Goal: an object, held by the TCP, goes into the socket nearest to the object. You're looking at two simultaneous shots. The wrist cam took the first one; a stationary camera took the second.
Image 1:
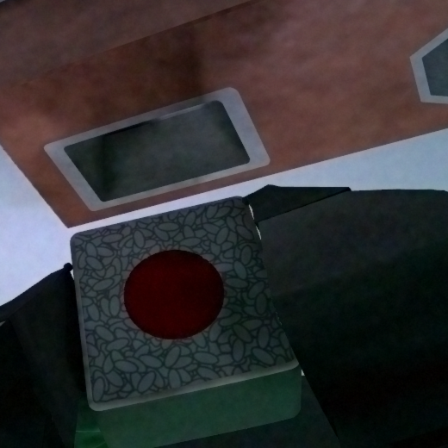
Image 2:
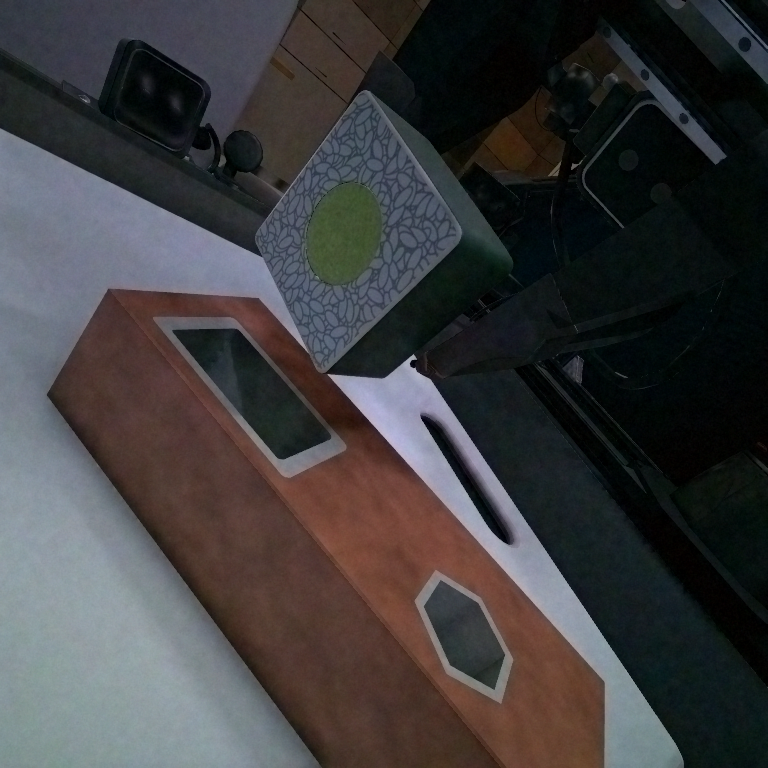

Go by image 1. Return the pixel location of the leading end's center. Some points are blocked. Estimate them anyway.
[161, 239]
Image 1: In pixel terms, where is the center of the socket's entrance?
[156, 154]
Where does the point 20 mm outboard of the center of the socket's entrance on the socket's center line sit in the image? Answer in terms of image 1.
[160, 223]
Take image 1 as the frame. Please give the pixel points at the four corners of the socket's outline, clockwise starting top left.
[61, 146], [220, 98], [251, 162], [102, 203]
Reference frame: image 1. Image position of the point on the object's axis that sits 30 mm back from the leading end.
[195, 374]
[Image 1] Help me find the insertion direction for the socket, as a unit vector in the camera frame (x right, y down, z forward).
[0.05, -0.70, 0.71]
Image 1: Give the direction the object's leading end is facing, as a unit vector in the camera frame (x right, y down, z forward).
[-0.12, -0.70, 0.70]
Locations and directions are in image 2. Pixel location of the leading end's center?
[317, 310]
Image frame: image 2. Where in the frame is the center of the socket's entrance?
[256, 386]
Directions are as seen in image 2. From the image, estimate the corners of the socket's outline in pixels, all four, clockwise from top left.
[169, 329], [238, 328], [333, 437], [279, 461]
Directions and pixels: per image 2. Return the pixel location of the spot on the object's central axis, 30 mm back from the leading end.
[416, 210]
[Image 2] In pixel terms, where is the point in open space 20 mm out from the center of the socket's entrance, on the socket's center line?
[306, 324]
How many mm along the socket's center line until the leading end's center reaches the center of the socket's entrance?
24.1 mm
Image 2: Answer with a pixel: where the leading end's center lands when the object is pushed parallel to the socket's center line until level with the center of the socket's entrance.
[256, 387]
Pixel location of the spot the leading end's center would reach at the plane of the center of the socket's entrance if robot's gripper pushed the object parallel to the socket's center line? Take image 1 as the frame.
[157, 154]
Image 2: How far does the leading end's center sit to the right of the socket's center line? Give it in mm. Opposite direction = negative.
0.1
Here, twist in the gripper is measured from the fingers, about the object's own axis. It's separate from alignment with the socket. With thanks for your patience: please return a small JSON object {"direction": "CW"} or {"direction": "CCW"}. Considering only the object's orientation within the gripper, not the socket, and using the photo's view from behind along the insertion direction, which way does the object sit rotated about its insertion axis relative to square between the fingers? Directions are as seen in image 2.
{"direction": "CW"}
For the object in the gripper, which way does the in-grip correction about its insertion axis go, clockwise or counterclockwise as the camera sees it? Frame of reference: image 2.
counterclockwise
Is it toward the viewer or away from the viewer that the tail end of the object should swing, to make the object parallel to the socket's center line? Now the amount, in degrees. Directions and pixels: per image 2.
Away, 8°
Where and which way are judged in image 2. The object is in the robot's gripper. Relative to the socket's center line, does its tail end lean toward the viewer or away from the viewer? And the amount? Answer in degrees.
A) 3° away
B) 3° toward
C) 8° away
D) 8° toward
D
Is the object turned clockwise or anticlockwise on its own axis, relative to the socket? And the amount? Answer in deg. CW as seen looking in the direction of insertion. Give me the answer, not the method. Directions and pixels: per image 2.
Clockwise, 14°
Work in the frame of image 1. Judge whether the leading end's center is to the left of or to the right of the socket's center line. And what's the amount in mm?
Right, 0.1 mm
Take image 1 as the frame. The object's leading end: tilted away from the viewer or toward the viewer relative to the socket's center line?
Toward
